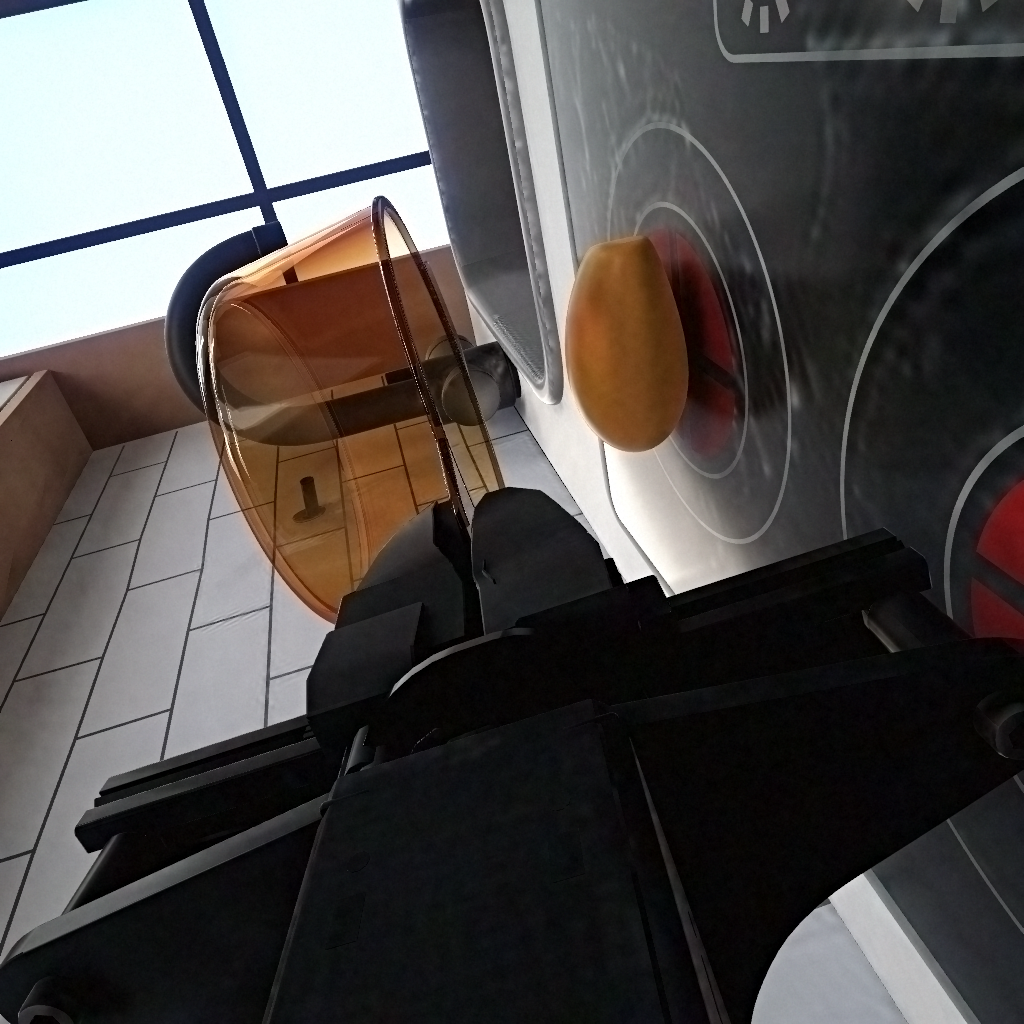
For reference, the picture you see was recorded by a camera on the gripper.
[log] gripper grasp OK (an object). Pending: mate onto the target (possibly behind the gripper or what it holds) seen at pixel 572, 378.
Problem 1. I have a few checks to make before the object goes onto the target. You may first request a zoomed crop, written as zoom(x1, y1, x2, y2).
zoom(190, 60, 810, 680)
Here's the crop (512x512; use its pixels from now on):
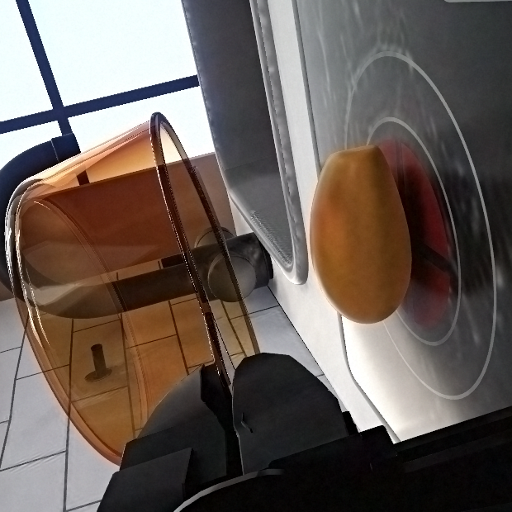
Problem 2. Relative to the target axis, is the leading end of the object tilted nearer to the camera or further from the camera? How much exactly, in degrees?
Nearer, 10°
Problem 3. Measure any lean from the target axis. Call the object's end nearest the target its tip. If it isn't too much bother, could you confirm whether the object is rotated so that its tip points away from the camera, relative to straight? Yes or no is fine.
No
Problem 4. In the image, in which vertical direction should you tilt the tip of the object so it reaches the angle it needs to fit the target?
Down
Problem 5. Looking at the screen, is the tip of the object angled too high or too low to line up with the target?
Too high
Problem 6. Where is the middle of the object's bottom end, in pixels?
(224, 281)
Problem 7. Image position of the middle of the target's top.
(315, 263)
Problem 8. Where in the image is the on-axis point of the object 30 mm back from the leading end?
(115, 319)
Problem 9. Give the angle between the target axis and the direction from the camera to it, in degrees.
77°
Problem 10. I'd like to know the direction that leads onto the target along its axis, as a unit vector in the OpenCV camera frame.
[0.95, -0.28, 0.10]
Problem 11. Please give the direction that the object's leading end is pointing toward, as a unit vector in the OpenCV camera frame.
[0.94, -0.32, -0.08]
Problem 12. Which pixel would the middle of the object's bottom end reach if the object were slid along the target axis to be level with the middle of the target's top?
(316, 255)
